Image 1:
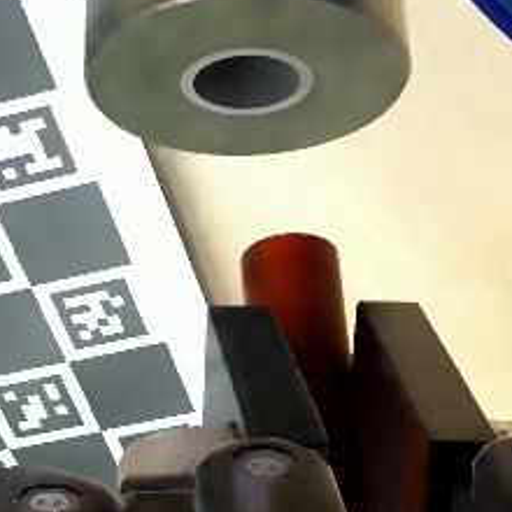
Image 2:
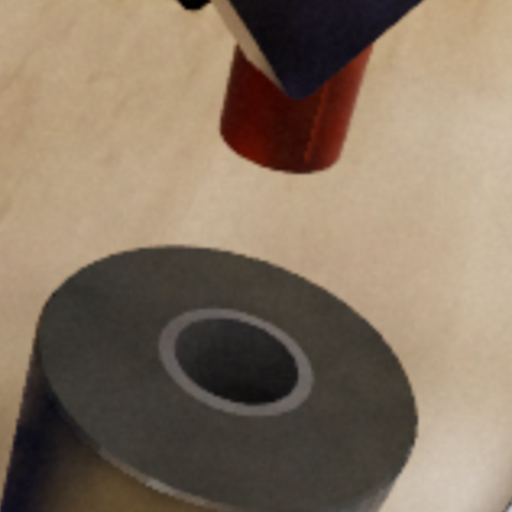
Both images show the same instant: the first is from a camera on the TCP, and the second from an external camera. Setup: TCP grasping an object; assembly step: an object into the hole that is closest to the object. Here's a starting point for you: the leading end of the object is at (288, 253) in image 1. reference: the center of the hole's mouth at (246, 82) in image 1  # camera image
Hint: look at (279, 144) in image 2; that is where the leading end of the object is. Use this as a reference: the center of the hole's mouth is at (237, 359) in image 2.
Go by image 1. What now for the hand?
Swing the object's rear end 2 deg left and 4 deg away from the camera, pivoting on its leading end. Shift the object 4.5 mm left. Then push it straight in.
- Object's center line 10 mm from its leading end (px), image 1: (295, 327)
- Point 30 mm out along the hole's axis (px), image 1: (254, 295)
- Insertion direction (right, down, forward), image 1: [0.00, -0.90, 0.44]
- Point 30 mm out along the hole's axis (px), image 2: (326, 119)
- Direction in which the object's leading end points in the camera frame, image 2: [-0.24, 0.78, 0.58]
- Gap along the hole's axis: 24.7 mm
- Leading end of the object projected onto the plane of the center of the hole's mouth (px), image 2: (213, 334)
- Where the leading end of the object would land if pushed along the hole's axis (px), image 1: (280, 81)
